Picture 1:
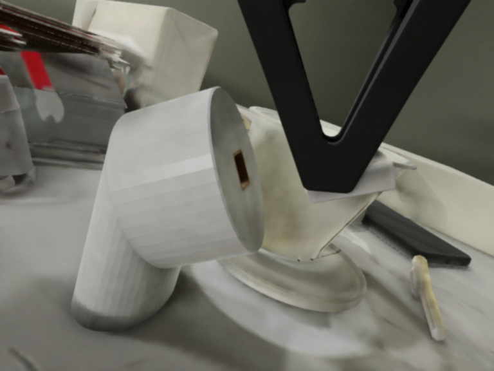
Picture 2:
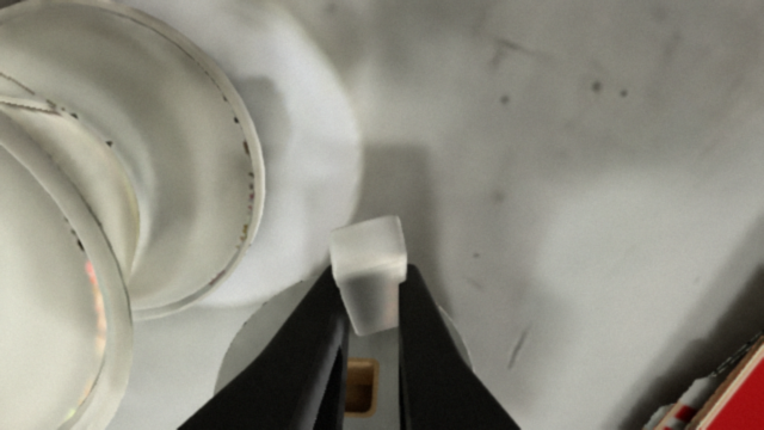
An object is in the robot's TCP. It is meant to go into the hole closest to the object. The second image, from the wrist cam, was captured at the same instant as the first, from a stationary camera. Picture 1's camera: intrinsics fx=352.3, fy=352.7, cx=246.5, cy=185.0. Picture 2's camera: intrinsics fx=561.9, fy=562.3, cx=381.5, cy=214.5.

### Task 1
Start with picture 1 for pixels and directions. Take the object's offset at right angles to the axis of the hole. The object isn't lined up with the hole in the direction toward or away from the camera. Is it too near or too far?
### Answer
Too near

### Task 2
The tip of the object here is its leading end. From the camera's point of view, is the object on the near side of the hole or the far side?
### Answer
The near side.

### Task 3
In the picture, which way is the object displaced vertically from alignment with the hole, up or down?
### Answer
Down
